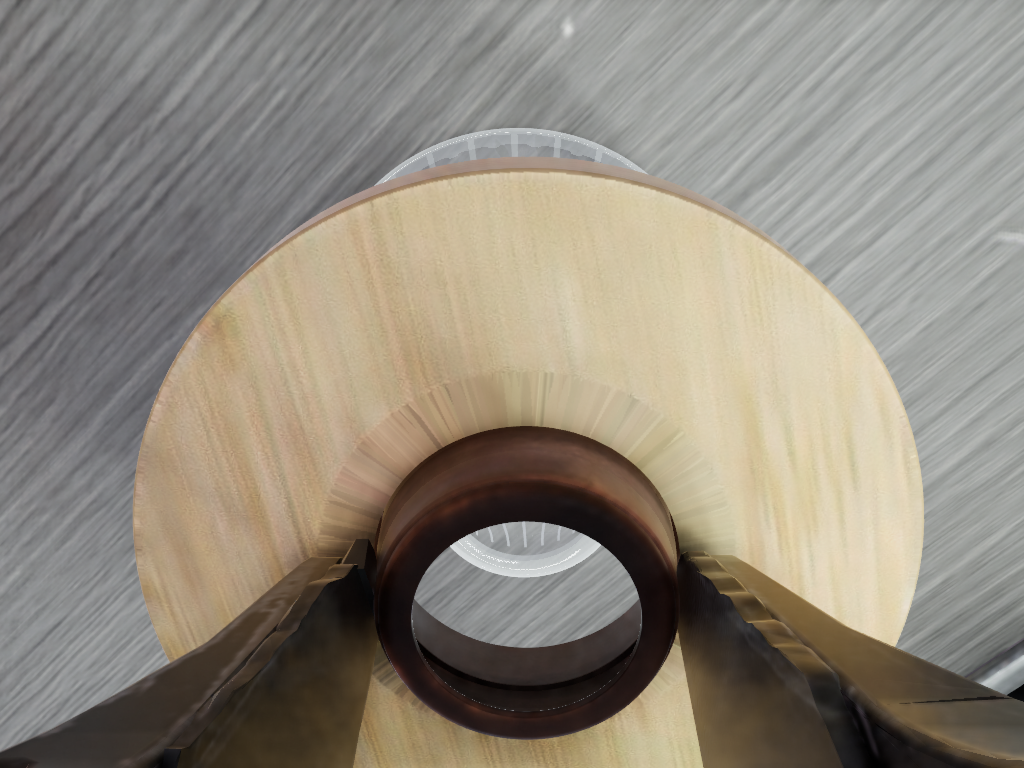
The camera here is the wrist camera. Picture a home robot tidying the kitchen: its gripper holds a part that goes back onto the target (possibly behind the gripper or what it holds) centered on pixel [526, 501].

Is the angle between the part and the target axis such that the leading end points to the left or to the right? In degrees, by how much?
1° right
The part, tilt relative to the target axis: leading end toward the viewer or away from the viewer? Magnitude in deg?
5° away
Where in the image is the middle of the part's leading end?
[526, 527]
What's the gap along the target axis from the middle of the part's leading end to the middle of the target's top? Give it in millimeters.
8.5 mm
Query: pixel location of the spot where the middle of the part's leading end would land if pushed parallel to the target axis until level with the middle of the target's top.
[524, 499]
